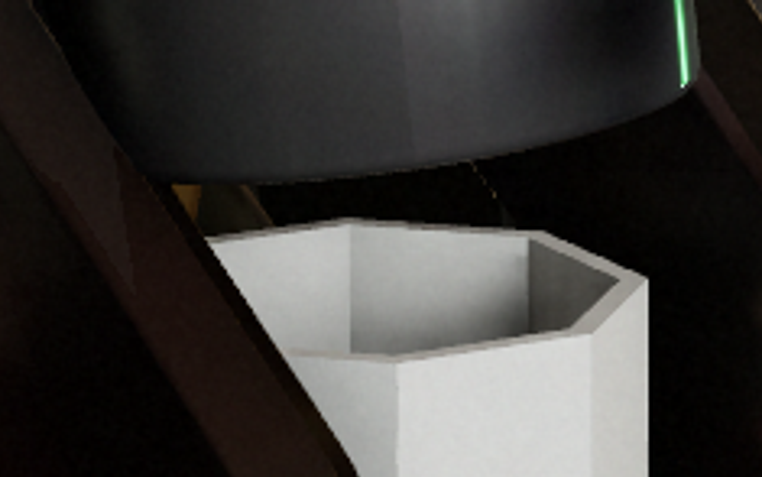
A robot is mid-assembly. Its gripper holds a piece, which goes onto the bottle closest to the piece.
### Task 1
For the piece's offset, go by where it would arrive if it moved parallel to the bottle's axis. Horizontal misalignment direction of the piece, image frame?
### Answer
right
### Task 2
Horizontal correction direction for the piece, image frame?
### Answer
left
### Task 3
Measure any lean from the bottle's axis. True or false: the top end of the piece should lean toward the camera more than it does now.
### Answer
True
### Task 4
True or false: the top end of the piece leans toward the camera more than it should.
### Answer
False
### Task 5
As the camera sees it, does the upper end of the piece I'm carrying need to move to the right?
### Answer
Yes
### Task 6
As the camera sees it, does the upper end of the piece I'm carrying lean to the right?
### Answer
No
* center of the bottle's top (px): x=370, y=287
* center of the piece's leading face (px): x=381, y=119
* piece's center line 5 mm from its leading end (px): x=369, y=27
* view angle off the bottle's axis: 75°
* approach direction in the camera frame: [0.00, 0.95, 0.32]
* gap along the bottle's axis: 9.4 mm
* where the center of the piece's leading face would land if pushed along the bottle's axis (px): x=383, y=288
